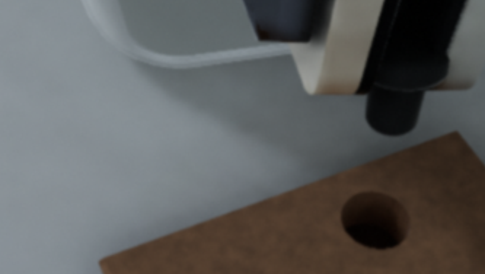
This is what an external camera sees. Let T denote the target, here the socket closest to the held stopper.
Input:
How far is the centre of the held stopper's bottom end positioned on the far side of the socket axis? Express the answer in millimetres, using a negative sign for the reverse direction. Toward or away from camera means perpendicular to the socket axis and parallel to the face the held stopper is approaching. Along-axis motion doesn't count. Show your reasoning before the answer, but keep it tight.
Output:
Leading end at [390, 122], socket at [376, 219]
Gap along the axis ≈ 11.8 mm
Pushed straight in, it lands at [374, 188]
Its miss has a component of 29.1 px farther from the camera
Scale that way ≈ 6.16 px/mm
Offset = 29.1 / 6.16 = 4.7 mm
Answer: 4.7

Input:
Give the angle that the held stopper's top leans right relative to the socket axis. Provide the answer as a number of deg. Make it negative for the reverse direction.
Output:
-4

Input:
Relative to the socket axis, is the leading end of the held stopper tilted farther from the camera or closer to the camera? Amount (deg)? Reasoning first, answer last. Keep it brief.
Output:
Leading end at [390, 122]
10 mm back along its center line: [403, 44]
If it were straight, that would be at [407, 52]
The difference has a component of 7.7 px farther from the camera
At about 6.51 px/mm, that's 7.7 / 6.51 = 1.2 mm
Its top leans asin(1.2 / 10) = 7° that way, so its leading end points closer to the camera
Answer: Closer, 7 deg

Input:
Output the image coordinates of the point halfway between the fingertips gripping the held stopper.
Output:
[364, 45]

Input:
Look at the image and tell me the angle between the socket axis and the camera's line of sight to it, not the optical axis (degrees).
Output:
38 deg

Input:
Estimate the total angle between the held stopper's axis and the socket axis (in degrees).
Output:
8 deg
